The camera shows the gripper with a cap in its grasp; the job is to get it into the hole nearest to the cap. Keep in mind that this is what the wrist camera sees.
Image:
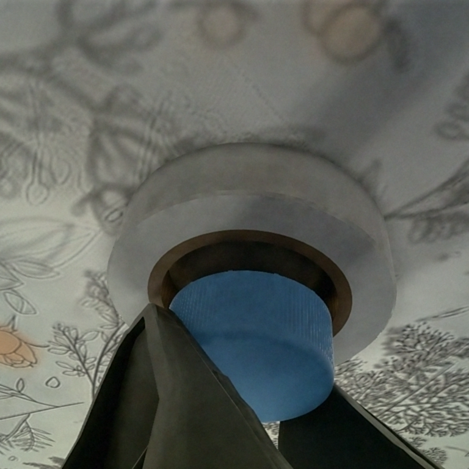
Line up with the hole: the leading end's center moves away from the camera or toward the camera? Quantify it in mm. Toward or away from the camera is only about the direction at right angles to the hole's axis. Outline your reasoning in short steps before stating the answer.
Leading end at (249, 322), hole at (248, 303)
Gap along the axis ≈ 3.3 mm
Pushed straight in, it lands at (250, 309)
Its miss has a component of 5.9 px away from the camera
Scale that way ≈ 3.06 px/mm
Offset = 5.9 / 3.06 = 1.9 mm
Answer: toward, 1.9 mm

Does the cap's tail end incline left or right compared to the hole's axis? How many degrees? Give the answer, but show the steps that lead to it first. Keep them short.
Leading end at (249, 322)
10 mm back along its center line: (246, 366)
If it were straight, that would be at (245, 366)
The difference has a component of 1.1 px right
At about 5.35 px/mm, that's 1.1 / 5.35 = 0.2 mm
Its tail end leans asin(0.2 / 10) = 1° that way, so its leading end points left
Answer: right, 1°

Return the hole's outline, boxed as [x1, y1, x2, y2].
[160, 240, 338, 353]

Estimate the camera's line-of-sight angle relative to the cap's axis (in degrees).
55°

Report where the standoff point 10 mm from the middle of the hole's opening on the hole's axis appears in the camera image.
(244, 345)
